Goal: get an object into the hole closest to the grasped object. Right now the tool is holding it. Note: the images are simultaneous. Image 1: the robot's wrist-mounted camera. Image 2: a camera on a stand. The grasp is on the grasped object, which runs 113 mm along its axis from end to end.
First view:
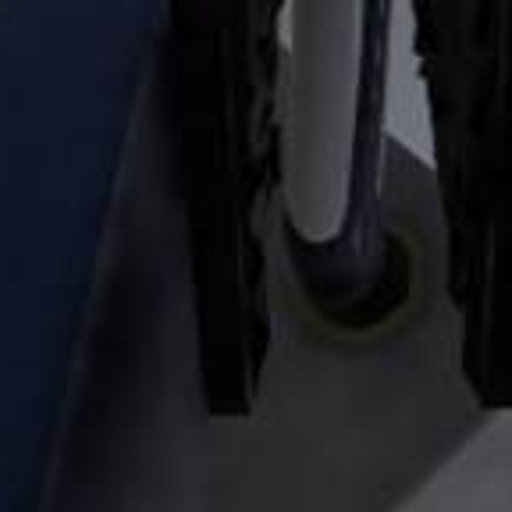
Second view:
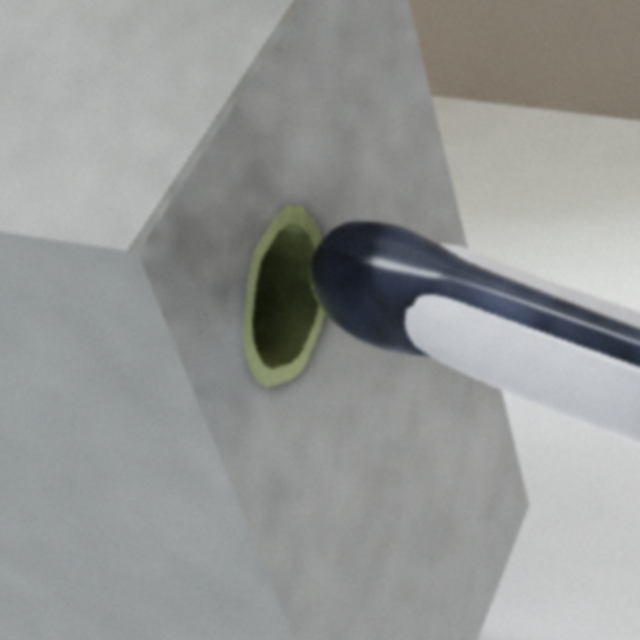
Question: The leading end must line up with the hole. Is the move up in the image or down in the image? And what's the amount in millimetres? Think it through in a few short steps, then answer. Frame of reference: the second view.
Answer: Leading end at (336, 270), hole at (287, 296)
Gap along the axis ≈ 3.7 mm
Pushed straight in, it lands at (298, 264)
Its miss has a component of 33.6 px up in the image
Scale that way ≈ 11.88 px/mm
Offset = 33.6 / 11.88 = 2.8 mm
So: down, 2.8 mm

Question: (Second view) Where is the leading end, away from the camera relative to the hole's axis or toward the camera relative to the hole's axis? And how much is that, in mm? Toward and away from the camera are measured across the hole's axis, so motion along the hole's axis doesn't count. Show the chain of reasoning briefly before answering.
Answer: The second view: leading end at (336, 270), hole at (287, 296)
The first view: leading end at (333, 276), hole at (356, 275)
Let g be the gap along the axis, d the offset away from the second view's camera, and s the offset downward in the second view
s ≈ -2.8 mm
In the second view it looks 3.7 mm out along the axis: 0.9 g + 0.44 d = 3.7
In the first view it looks -2.2 mm across the axis (right is positive): -0.86 d + 0.51 s = -2.2
Solving: g = 3.7 mm, d = 0.9 mm
So: away, 0.9 mm

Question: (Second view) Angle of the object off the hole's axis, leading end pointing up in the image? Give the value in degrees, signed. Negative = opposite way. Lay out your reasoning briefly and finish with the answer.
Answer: Leading end at (336, 270)
20 mm back along its center line: (527, 331)
If it were straight, that would be at (558, 302)
The difference has a component of 32.8 px down in the image
At about 12.63 px/mm, that's 32.8 / 12.63 = 2.6 mm
Its tail end leans asin(2.6 / 20) = 7° that way, so its leading end points up in the image
So: 7

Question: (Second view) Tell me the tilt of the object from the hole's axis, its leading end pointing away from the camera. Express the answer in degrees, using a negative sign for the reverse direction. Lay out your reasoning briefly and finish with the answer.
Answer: If it were straight, the object would be seen about 65° from end-on
It's seen about 52° from end-on
Its tail end leans 65 - 52 = 13° toward the camera, so its leading end points away from the camera
So: 13
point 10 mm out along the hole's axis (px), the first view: (333, 212)
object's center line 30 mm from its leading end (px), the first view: (335, 39)
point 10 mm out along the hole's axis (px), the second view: (394, 313)
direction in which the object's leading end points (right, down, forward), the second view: [-0.82, -0.17, 0.54]
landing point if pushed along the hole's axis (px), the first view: (342, 298)
